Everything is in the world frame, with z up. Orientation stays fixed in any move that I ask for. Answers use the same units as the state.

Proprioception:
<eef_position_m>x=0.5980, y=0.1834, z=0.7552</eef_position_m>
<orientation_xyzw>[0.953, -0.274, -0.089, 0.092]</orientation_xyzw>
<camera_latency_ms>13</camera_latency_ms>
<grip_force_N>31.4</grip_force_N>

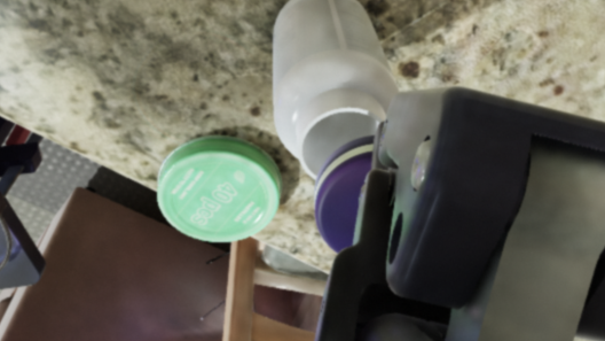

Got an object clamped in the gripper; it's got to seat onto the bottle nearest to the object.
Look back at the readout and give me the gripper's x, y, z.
x=0.5980, y=0.1834, z=0.7552
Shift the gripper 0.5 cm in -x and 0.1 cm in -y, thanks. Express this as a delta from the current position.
x=-0.0050, y=-0.0010, z=0.0000
